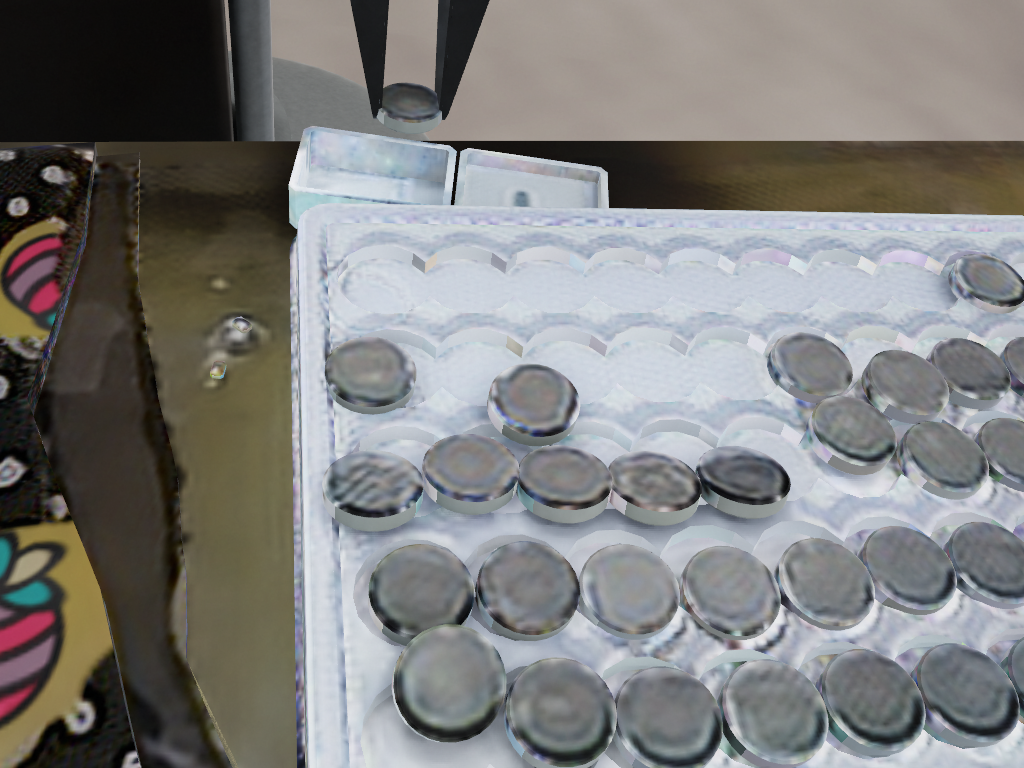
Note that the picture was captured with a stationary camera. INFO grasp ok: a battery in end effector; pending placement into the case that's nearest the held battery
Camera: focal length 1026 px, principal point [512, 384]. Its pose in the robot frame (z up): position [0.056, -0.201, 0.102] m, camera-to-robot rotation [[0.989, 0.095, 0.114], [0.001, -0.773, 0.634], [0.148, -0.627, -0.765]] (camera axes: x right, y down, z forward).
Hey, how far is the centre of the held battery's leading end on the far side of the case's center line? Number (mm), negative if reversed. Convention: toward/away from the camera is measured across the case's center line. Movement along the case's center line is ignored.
3.5

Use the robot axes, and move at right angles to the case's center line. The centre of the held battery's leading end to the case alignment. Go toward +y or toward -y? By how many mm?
3.6 mm -y

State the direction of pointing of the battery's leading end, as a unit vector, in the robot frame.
[0.01, -0.03, -1.00]

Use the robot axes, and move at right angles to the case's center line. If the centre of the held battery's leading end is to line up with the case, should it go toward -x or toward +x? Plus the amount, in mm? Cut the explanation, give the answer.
4.8 mm -x

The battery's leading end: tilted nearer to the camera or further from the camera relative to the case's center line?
Nearer

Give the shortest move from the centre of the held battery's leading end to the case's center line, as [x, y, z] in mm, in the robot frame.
[-4.8, -3.6, 0.0]

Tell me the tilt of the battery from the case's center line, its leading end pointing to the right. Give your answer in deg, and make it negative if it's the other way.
0
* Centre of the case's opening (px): [375, 167]
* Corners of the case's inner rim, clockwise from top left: [311, 129], [449, 150], [442, 206], [296, 186]
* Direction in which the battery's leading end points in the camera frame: [-0.14, 0.65, 0.74]
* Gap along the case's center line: 8.7 mm
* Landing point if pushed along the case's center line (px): [404, 157]
